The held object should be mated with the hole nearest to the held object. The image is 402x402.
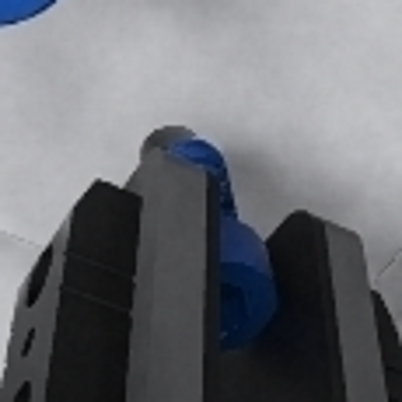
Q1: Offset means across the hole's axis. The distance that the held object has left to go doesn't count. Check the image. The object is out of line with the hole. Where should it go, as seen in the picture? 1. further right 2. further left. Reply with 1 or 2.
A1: 2

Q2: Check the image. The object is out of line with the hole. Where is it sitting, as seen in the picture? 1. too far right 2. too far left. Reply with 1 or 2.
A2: 1

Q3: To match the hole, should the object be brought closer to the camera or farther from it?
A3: Farther

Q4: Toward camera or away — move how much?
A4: 3.7 mm away from the camera.

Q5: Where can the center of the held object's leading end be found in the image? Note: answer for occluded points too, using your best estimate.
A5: (192, 165)

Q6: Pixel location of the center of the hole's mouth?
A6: (173, 154)

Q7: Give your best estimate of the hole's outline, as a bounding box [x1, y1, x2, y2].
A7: [141, 127, 204, 181]

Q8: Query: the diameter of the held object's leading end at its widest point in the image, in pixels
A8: 65

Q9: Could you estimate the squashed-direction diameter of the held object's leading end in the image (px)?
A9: 54

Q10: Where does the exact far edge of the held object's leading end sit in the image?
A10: (195, 192)

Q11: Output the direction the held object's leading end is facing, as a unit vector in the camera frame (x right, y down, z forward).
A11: [-0.12, -0.59, 0.80]

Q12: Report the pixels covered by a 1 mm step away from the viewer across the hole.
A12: 6.1

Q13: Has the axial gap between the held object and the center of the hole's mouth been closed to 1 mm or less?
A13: No

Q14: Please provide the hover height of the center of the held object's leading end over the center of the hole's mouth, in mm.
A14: 9.0

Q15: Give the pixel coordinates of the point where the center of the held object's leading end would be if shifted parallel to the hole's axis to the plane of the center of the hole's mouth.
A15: (187, 129)
